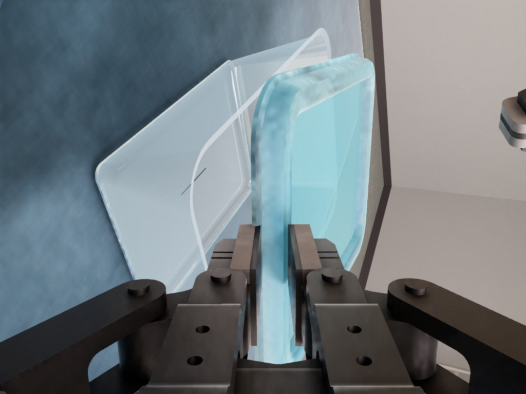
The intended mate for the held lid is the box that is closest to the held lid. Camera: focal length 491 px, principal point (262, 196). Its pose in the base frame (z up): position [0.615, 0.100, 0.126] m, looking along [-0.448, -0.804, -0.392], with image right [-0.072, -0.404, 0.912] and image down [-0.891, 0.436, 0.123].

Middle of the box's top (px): (288, 192)
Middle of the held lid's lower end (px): (319, 192)
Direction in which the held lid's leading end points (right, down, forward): [-0.92, -0.12, 0.37]
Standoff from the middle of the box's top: 11.1 mm
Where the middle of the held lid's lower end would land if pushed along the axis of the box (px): (295, 189)
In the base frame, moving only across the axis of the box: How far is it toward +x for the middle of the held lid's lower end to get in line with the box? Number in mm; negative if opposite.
2.8
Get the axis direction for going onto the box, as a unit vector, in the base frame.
[0.00, 0.00, -1.00]
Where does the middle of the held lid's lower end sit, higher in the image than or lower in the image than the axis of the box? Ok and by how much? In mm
Higher, 1.8 mm
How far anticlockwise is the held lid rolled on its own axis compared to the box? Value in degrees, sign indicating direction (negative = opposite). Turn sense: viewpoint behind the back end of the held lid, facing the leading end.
-16
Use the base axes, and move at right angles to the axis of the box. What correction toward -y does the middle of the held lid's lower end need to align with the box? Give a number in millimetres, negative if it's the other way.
-9.1
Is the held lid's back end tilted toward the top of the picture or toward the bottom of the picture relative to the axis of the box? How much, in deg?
0 degrees
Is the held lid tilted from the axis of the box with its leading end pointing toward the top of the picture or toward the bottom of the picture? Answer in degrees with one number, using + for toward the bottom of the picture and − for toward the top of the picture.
0
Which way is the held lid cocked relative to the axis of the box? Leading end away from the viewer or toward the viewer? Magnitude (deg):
Toward, 1 degree
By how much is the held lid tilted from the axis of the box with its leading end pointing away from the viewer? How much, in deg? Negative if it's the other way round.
-1
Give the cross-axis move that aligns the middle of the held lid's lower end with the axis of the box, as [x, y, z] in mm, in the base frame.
[2.8, 9.1, 0.0]
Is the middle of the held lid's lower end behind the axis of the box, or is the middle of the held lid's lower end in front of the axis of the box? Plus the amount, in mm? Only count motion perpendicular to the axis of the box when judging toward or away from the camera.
Behind, 9.4 mm
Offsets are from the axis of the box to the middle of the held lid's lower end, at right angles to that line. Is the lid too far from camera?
Yes
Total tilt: 1 degree
